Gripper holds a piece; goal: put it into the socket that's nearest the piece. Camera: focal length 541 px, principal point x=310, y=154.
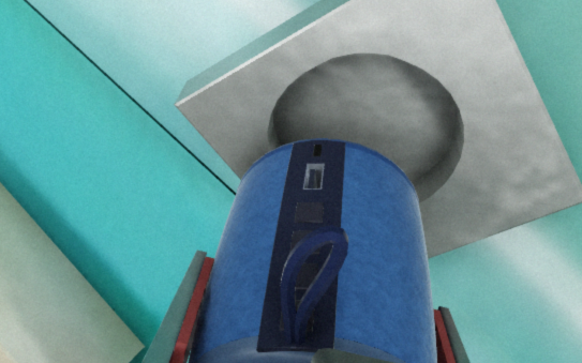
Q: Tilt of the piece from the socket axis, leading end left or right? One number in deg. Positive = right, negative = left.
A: 1
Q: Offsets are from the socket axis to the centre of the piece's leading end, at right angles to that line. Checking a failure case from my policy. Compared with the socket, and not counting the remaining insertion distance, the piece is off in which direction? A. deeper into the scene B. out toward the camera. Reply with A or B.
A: A
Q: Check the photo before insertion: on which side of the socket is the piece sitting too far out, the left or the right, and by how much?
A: The left, 13.8 mm
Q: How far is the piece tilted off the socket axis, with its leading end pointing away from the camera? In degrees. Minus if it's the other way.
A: -3
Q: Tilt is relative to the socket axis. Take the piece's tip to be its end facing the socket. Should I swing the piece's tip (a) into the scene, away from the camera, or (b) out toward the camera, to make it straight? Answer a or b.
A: a
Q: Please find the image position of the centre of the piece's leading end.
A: x=326, y=208
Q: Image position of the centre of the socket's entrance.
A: x=364, y=143
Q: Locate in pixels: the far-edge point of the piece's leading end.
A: x=326, y=266
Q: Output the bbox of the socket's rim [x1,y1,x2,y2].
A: [267, 53, 464, 216]
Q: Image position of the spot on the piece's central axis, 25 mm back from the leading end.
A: x=322, y=255
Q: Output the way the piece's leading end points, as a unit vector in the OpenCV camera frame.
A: [0.08, -0.63, 0.77]
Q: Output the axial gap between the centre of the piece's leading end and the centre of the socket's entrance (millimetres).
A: 8.0
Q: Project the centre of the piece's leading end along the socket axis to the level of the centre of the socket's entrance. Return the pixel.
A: x=327, y=195
